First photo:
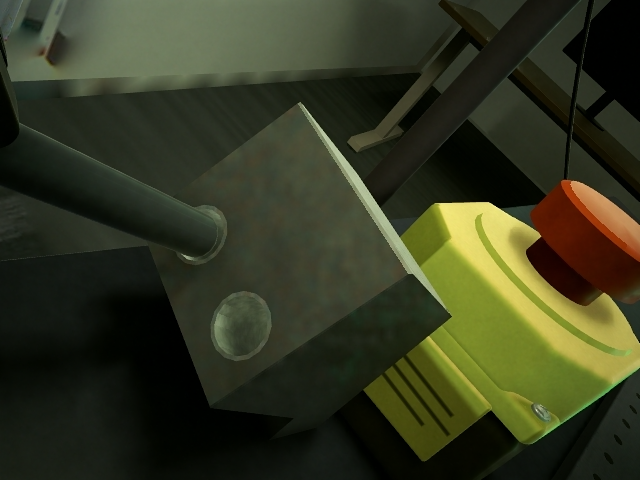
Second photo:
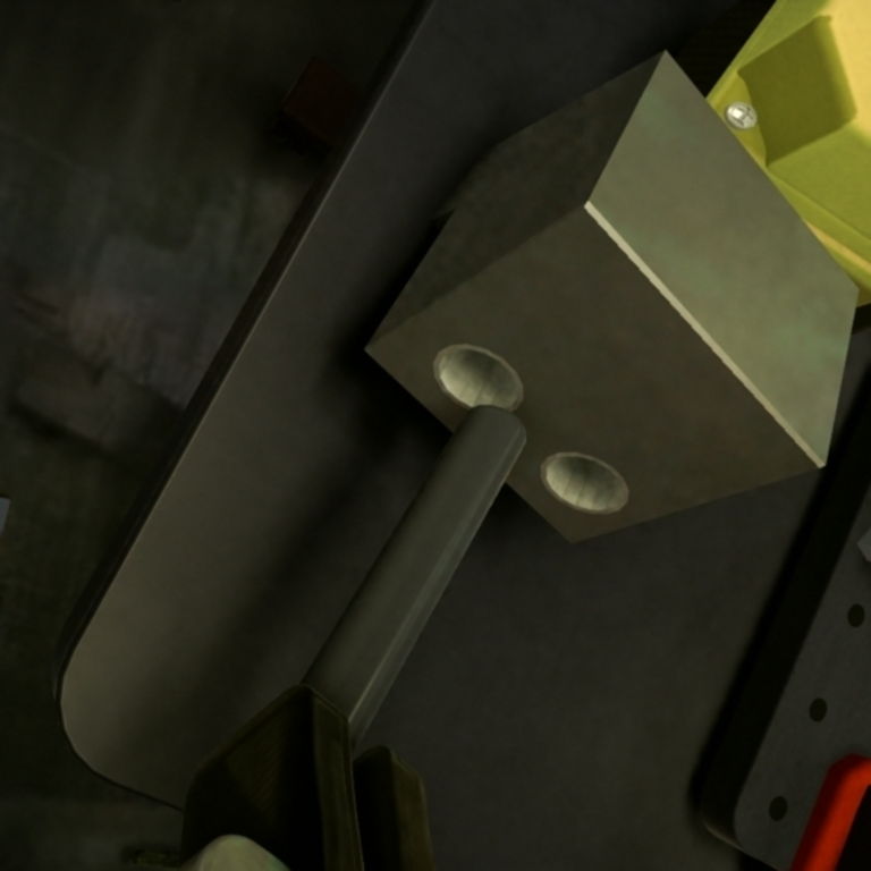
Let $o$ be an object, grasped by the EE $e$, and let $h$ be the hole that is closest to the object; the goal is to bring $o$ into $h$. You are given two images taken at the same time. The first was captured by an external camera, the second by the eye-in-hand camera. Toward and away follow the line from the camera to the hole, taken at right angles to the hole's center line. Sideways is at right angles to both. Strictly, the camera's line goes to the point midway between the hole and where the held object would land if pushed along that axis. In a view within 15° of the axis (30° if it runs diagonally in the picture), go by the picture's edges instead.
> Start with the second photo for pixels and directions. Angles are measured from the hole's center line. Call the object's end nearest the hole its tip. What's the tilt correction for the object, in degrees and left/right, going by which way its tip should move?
3° left

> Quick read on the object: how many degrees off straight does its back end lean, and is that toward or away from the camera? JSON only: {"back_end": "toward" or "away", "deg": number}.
{"back_end": "away", "deg": 5}

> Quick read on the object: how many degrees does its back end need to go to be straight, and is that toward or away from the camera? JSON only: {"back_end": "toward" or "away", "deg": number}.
{"back_end": "toward", "deg": 5}

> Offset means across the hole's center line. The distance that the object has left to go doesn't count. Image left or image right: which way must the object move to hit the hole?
Image left

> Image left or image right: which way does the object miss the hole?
Image right
